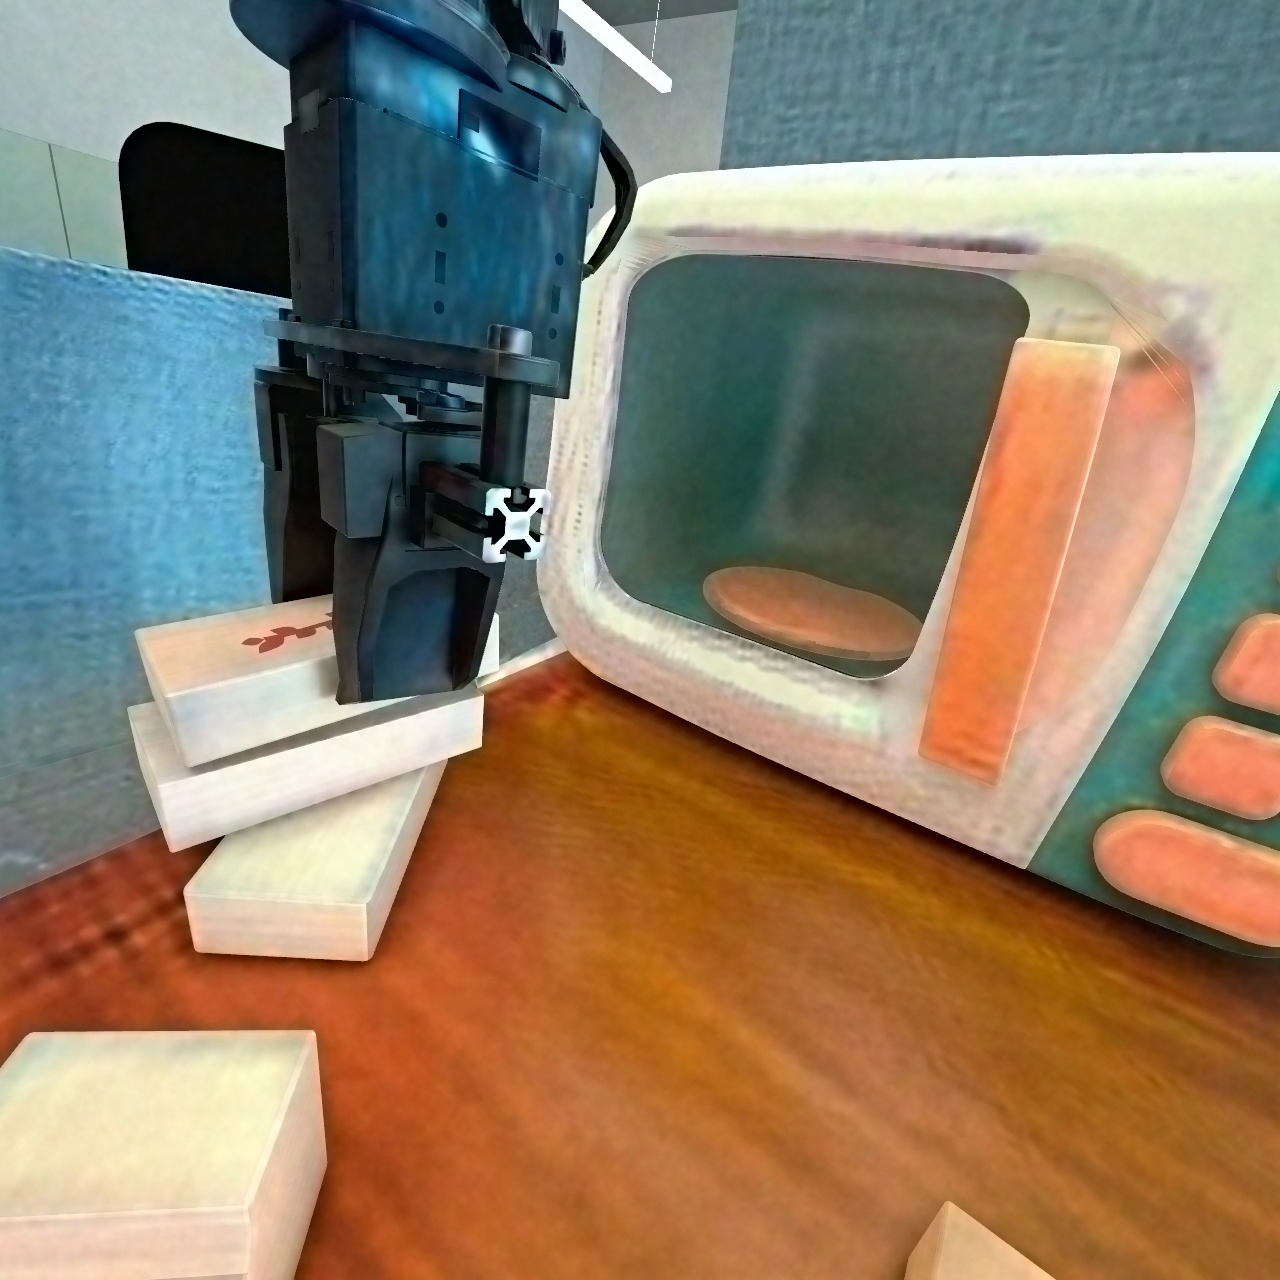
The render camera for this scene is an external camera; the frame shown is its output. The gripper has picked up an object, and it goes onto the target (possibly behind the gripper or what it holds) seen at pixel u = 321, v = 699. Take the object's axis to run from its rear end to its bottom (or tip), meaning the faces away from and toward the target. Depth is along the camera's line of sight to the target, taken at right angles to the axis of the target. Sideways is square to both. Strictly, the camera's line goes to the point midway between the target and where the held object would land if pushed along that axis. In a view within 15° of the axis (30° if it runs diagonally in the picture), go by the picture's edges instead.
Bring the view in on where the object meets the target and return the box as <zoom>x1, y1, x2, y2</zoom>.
<zoom>0, 370, 780, 1150</zoom>
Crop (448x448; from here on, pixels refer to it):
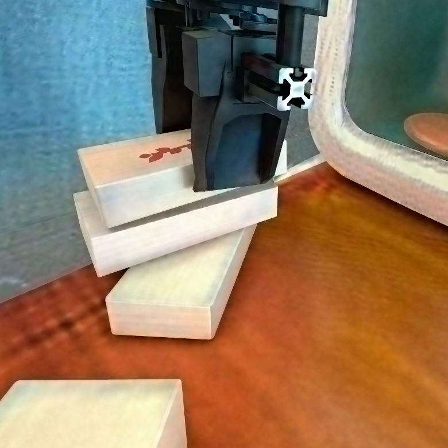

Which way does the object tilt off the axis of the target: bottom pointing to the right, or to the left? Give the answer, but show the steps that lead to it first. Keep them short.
Bottom at (195, 179)
10 mm back along its center line: (192, 155)
If it were straight, that would be at (194, 154)
The difference has a component of 2.2 px to the left
At about 3.1 px/mm, that's 2.2 / 3.1 = 0.7 mm
Its rear end leans asin(0.7 / 10) = 4° that way, so its bottom points to the right
=> Right

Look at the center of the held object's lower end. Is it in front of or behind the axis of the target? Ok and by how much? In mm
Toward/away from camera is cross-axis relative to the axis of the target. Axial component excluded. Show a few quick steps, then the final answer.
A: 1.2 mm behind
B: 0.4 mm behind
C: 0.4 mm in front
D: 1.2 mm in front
Bottom at (195, 179), target at (184, 189)
Gap along the axis ≈ 3.2 mm
Pushed straight on, it lands at (195, 186)
Its miss has a component of 1.6 px away from the viewer
Scale that way ≈ 1.35 px/mm
Offset = 1.6 / 1.35 = 1.2 mm
=> A

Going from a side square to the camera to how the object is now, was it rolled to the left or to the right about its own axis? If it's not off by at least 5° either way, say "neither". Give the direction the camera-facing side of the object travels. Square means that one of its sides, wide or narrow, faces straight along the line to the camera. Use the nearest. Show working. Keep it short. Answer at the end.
Across its bottom, its midline runs from (96, 206) to (268, 159)
Square to the camera, that would run from (95, 193) to (276, 167)
So it's rolled about 16° to the right
=> Right
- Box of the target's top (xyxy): [71, 157, 279, 239]
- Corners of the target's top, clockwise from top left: (71, 191), (244, 157), (279, 187), (88, 239)
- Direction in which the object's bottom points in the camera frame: [-0.09, 0.90, 0.43]
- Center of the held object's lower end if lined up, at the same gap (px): (184, 181)
